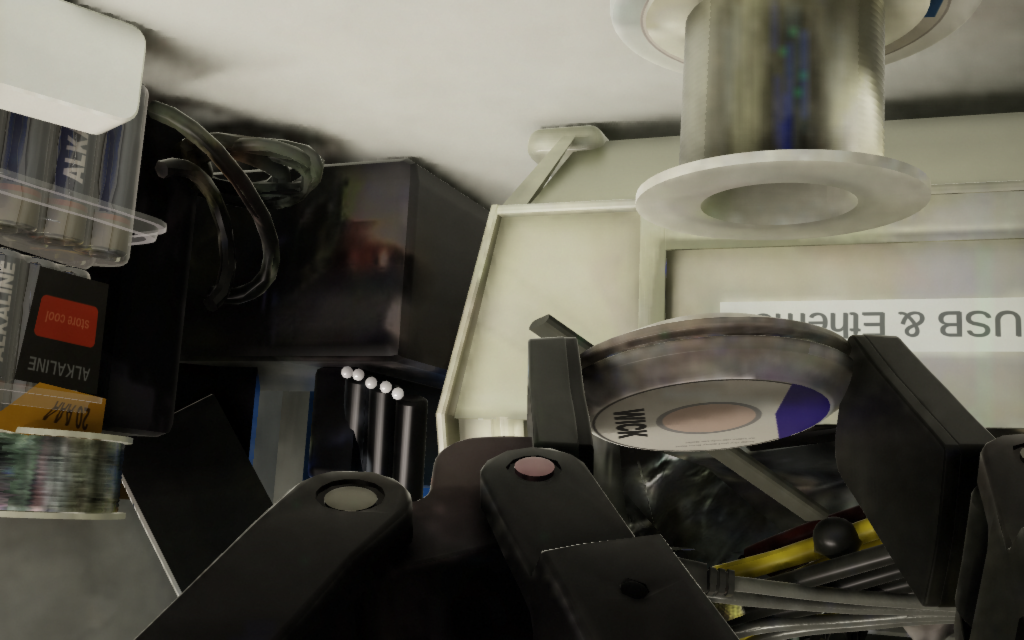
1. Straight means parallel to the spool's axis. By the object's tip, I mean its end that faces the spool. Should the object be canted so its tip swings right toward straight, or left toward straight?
Right
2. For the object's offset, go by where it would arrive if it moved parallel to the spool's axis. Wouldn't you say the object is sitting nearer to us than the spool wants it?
No
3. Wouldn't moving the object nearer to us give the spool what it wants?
Yes
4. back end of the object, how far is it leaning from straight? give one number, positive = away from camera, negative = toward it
-12.1°
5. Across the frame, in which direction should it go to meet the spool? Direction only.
right
